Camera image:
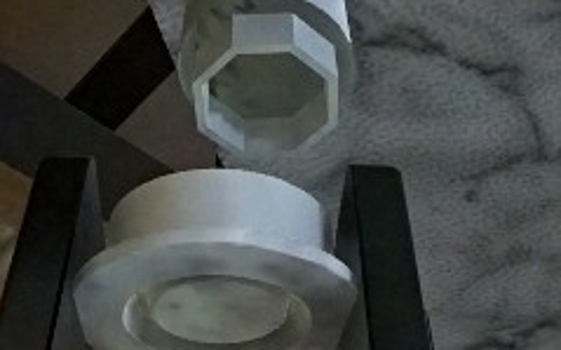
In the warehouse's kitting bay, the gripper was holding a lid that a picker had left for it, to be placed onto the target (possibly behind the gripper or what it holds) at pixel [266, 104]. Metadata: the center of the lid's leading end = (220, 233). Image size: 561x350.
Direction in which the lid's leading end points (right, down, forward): [0.01, -0.76, 0.65]
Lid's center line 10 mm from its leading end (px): (218, 305)
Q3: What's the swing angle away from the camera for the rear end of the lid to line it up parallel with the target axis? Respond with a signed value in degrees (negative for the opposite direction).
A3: -11
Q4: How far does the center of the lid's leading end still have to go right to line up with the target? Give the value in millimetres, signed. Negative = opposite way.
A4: 6.0
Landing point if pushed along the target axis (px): (226, 109)
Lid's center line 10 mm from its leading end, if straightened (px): (217, 296)
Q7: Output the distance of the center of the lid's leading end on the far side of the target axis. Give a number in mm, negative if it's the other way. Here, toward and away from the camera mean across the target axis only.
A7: 1.1
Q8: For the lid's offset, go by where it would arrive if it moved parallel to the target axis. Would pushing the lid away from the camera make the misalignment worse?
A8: Yes
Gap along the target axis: 25.6 mm
